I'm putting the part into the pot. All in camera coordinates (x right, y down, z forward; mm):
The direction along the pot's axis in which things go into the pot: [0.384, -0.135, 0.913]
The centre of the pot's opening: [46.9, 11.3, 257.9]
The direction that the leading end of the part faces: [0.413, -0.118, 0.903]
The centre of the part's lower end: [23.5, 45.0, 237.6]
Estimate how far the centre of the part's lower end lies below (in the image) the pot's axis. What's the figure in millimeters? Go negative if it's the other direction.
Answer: 30.4
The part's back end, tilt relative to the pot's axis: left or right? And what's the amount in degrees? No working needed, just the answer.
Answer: left, 2°
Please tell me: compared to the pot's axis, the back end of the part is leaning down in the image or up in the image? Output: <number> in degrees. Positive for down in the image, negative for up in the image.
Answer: -1
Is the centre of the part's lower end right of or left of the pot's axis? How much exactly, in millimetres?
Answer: left, 11.9 mm
